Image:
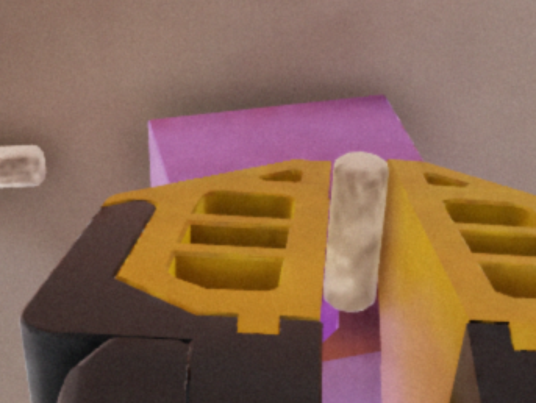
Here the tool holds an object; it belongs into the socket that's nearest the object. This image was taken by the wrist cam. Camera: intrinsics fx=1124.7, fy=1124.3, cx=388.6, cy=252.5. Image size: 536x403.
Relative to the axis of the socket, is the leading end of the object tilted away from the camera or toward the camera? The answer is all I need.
Toward
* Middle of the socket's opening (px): [298, 316]
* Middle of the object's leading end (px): [348, 301]
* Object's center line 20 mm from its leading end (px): [360, 179]
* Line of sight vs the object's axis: 58°
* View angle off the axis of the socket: 45°
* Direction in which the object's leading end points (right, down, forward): [-0.10, 0.87, 0.49]
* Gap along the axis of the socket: 4 mm
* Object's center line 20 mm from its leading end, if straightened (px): [360, 195]
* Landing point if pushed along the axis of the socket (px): [346, 322]
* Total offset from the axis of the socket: 7 mm
